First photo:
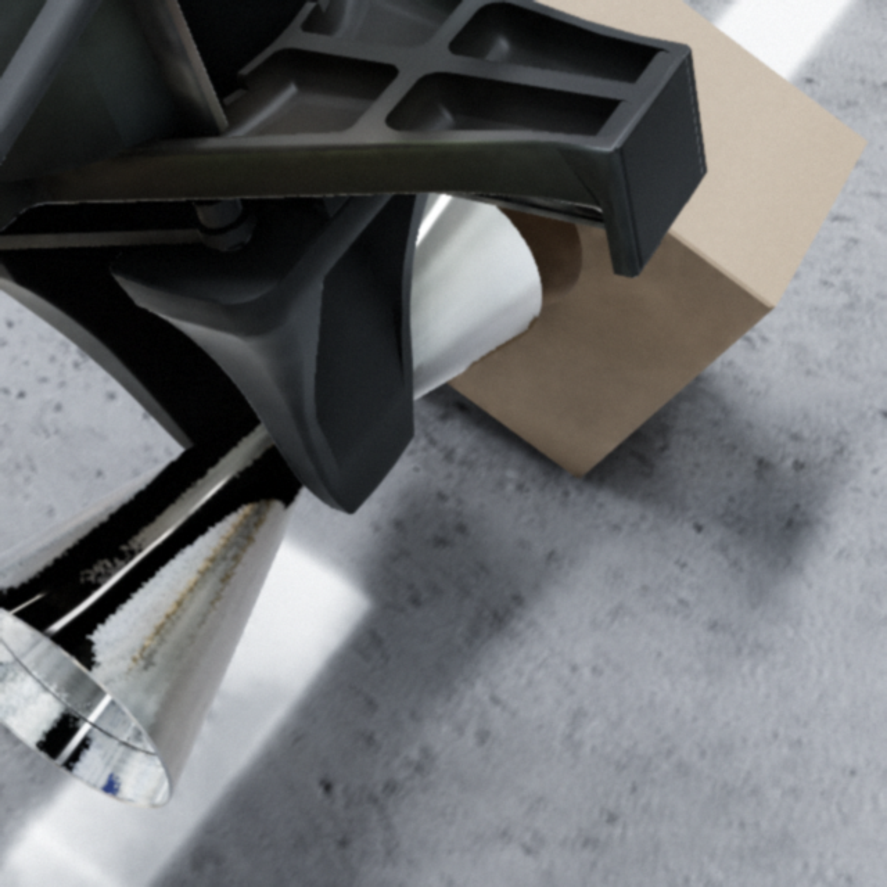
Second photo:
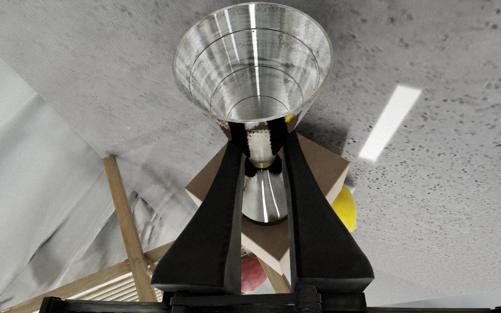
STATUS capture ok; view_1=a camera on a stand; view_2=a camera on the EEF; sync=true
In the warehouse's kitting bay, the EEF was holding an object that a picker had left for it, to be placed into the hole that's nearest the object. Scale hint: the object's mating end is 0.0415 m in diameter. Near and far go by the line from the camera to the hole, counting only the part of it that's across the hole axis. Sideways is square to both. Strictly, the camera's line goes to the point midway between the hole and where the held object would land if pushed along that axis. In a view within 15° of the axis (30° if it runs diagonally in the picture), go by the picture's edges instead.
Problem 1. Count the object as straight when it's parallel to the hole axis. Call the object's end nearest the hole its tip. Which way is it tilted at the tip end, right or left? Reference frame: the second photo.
left
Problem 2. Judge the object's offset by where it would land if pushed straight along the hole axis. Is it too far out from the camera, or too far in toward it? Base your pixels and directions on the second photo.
Too far in toward the camera, 2.1 mm.
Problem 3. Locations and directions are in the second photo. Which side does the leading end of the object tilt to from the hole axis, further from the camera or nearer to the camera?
Further
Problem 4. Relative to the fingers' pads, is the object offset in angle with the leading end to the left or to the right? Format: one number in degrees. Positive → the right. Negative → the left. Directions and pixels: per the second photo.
0.0
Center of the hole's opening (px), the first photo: (481, 224)
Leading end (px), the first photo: (446, 258)
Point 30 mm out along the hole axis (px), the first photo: (405, 328)
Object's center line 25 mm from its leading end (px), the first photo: (373, 339)
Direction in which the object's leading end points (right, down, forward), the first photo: [0.53, -0.65, 0.54]
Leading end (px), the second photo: (265, 189)
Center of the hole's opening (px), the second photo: (267, 194)
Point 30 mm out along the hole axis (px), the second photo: (263, 174)
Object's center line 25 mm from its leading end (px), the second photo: (264, 174)
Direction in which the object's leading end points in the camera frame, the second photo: [0.09, 0.45, 0.89]
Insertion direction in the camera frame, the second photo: [0.12, 0.51, 0.85]
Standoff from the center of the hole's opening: 12.7 mm
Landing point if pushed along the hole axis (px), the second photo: (267, 197)
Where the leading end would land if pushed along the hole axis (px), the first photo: (478, 215)
